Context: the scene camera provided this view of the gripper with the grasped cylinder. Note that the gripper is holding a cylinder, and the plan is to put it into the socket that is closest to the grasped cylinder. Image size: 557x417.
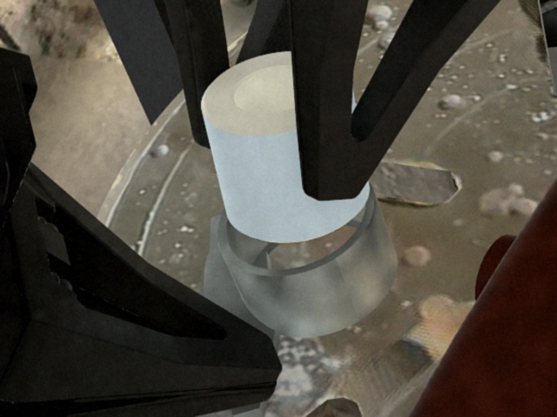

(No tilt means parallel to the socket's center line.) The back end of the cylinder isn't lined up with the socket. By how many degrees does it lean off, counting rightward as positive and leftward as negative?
+8°
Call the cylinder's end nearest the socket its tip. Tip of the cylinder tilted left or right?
Left
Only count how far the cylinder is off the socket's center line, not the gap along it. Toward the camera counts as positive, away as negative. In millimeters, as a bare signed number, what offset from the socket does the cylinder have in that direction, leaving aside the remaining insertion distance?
1.4
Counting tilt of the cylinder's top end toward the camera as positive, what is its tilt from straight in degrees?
-6°
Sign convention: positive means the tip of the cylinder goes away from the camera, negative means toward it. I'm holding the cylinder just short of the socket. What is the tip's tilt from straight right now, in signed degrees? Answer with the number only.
-6
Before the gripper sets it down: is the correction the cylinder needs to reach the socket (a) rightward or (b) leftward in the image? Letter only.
b
